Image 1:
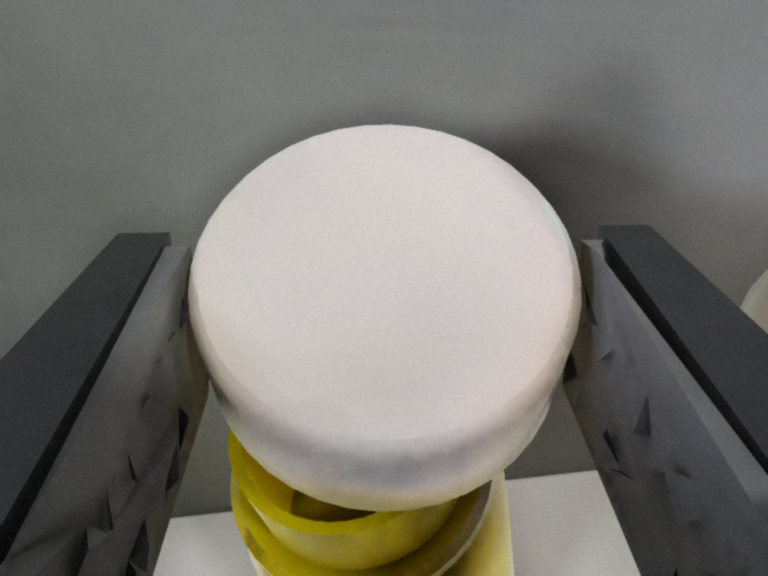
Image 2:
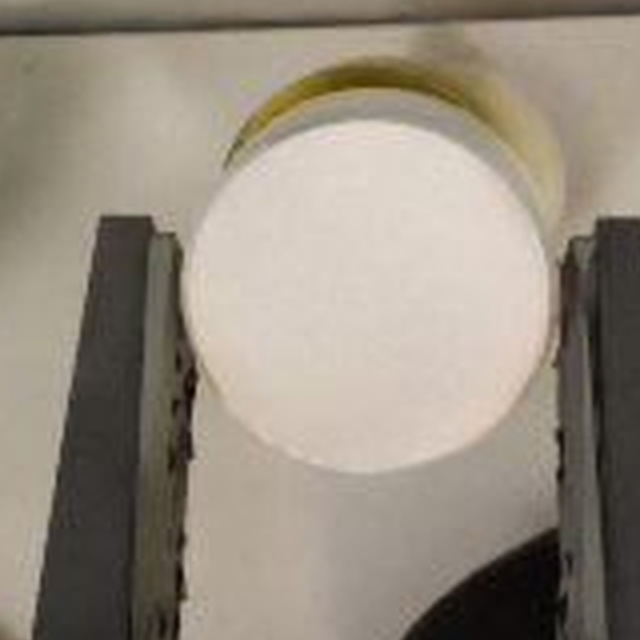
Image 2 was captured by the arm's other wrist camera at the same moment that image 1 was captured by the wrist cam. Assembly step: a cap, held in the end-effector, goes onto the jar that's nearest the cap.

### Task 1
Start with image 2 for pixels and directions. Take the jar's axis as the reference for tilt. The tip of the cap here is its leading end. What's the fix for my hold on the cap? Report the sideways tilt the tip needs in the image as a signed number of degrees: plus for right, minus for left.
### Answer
9°

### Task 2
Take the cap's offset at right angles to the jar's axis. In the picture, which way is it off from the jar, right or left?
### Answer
right

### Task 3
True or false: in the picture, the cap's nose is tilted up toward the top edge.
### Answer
True

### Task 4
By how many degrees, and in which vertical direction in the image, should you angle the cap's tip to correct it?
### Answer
6° down

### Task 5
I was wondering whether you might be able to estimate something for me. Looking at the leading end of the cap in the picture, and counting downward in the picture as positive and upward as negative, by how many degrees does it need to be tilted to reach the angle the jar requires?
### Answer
+6°

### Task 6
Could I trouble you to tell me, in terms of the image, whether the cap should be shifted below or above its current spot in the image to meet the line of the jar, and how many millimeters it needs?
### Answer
Above, 1.8 mm

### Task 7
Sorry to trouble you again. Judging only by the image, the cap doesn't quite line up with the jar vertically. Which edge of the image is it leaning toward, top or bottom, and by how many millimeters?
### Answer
Bottom, 1.8 mm
